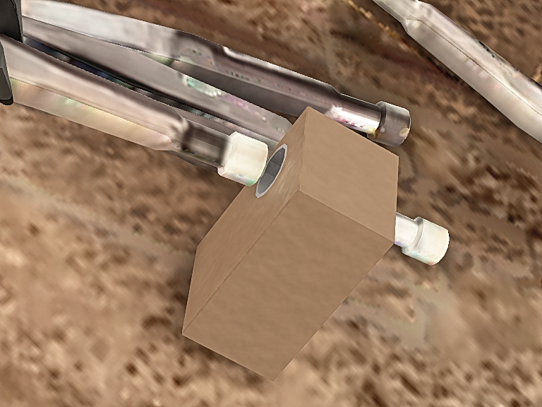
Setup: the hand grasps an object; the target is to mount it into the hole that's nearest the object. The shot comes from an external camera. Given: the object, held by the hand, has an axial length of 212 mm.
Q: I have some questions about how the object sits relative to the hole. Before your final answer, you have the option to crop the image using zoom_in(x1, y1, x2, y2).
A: zoom_in(100, 30, 300, 230)
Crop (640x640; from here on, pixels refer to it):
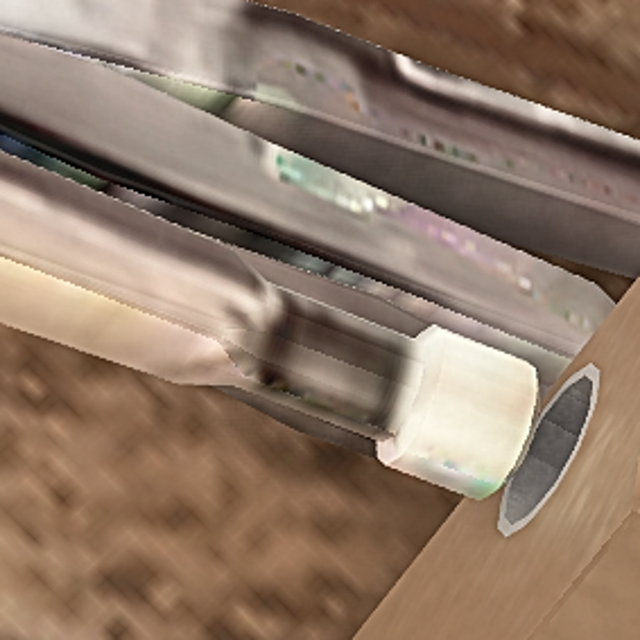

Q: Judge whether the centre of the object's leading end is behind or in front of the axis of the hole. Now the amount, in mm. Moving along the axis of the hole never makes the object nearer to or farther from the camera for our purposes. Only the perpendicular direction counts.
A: 11.7 mm behind

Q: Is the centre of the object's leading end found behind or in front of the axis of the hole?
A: behind

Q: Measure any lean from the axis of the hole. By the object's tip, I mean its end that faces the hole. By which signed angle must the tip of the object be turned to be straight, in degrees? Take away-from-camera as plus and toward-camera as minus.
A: -5°
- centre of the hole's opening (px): [548, 450]
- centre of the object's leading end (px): [514, 435]
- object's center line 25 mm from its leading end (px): [350, 372]
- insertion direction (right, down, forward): [0.85, 0.46, 0.27]
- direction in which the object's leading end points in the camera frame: [0.88, 0.33, 0.34]
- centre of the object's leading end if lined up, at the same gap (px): [535, 442]
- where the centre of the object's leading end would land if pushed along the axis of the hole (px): [527, 442]
